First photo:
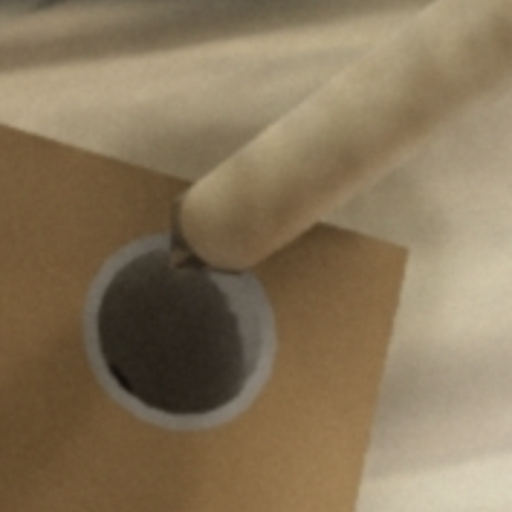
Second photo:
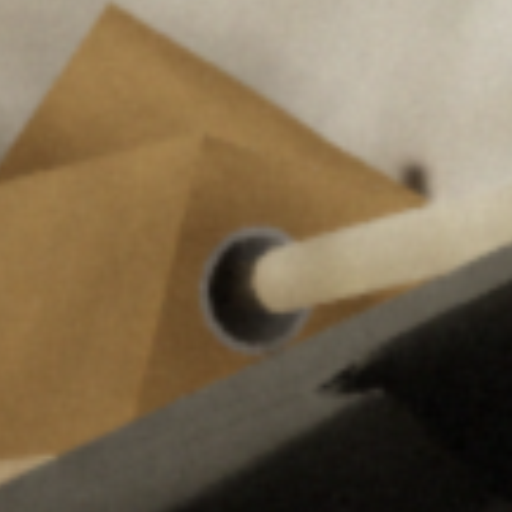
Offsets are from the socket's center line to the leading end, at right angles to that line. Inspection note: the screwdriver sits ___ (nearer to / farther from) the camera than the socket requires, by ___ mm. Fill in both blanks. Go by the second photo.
Nearer to, 3.4 mm
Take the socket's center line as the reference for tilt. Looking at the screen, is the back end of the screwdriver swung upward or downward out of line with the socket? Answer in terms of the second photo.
upward
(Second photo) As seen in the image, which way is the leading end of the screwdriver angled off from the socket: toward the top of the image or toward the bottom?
bottom
